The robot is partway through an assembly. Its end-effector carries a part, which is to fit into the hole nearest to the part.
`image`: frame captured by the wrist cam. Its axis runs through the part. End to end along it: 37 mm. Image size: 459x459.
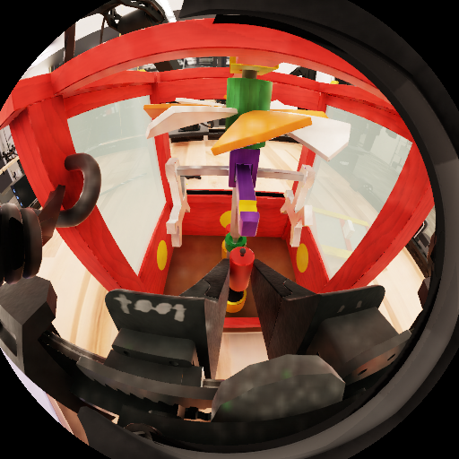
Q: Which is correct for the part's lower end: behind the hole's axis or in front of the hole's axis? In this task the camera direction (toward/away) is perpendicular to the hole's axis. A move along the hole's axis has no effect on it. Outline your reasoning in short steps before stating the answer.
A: Lower end at (238, 283), hole at (233, 293)
Gap along the axis ≈ 12.9 mm
Pushed straight in, it lands at (237, 291)
Its miss has a component of 2.5 px away from the viewer
Scale that way ≈ 1.17 px/mm
Offset = 2.5 / 1.17 = 2.1 mm
Final answer: Behind

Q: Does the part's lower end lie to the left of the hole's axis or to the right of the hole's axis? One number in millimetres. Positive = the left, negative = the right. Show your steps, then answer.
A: Lower end at (238, 283), hole at (233, 293)
Gap along the axis ≈ 12.9 mm
Pushed straight in, it lands at (237, 291)
Its miss has a component of 3.2 px to the right
Scale that way ≈ 1.32 px/mm
Offset = 3.2 / 1.32 = 2.4 mm
Final answer: -2.4

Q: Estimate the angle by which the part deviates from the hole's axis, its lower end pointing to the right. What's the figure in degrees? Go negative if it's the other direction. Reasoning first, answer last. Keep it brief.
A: Lower end at (238, 283)
30 mm back along its center line: (242, 257)
If it were straight, that would be at (242, 258)
The difference has a component of 0.5 px to the left
At about 1.76 px/mm, that's 0.5 / 1.76 = 0.3 mm
Its tail end leans asin(0.3 / 30) = 1° that way, so its lower end points to the right
Final answer: 1

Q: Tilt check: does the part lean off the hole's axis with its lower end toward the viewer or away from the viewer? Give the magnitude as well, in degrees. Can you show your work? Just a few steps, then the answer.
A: If it were straight, the part would be seen about 28° from end-on
It's seen about 30° from end-on
Its tail end leans 30 - 28 = 2° away from the viewer, so its lower end points toward the viewer
Final answer: Toward, 2°
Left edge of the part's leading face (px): (228, 281)
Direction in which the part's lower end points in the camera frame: [-0.03, 0.73, 0.68]
